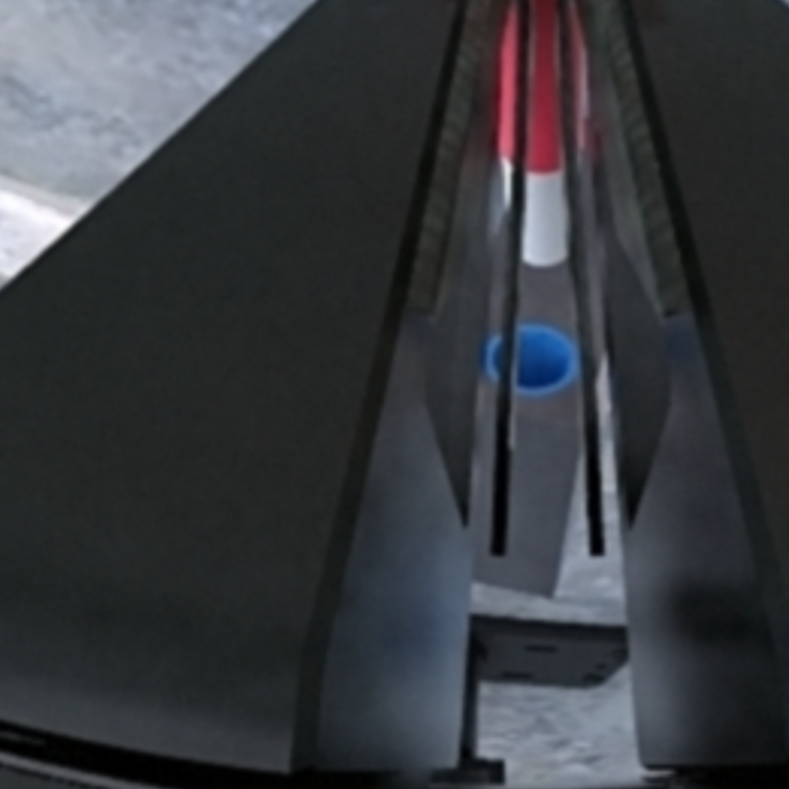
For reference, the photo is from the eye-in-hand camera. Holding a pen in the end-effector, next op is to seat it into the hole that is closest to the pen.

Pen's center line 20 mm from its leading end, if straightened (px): (554, 128)
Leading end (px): (542, 244)
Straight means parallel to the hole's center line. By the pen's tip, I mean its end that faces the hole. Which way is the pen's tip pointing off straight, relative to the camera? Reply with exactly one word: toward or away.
away
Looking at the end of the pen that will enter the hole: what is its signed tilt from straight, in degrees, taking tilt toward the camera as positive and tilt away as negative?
-7.7°
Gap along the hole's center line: 17 mm
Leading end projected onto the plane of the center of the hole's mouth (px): (534, 325)
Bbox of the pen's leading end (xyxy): [510, 219, 575, 269]
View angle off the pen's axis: 34.5°
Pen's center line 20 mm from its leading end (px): (541, 144)
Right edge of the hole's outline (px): (571, 362)
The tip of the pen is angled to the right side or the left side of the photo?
It is angled to the right side.
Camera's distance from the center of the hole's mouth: 15.9 cm
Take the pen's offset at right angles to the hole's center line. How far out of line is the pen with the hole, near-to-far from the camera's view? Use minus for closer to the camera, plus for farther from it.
+6 mm
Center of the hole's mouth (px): (531, 359)
